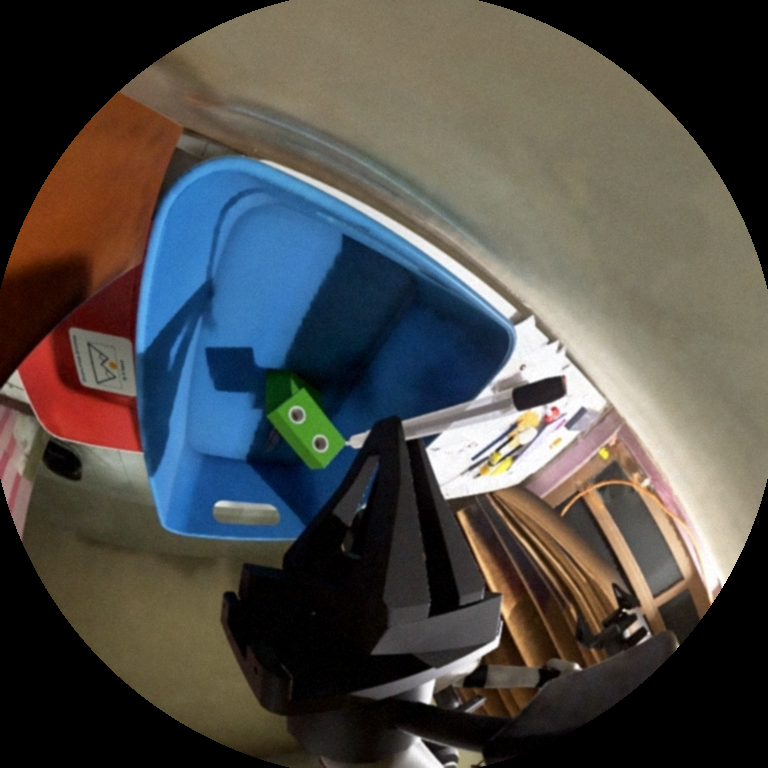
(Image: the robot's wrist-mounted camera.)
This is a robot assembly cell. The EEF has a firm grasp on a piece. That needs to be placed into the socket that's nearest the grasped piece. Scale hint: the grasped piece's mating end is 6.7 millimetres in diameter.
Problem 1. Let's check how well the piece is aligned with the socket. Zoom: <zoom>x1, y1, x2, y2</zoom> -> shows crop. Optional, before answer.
<zoom>280, 400, 380, 500</zoom>
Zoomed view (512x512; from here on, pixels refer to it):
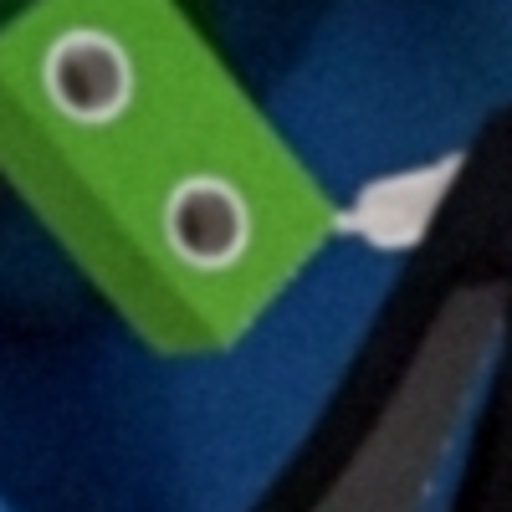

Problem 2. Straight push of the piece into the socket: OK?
Not yet. Shift the piece 4 mm toward the top of the picture and 1 mm nearer to the camera. Then slide it straight in.
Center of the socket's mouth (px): (207, 222)
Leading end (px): (340, 224)
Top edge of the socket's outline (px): (198, 186)
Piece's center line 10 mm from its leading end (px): (390, 213)
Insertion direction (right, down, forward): [-0.65, 0.30, 0.70]
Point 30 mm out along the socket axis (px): (335, 188)
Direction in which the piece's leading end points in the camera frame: [-0.63, 0.29, 0.72]
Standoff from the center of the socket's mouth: 28 mm
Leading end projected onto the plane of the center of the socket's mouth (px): (221, 250)
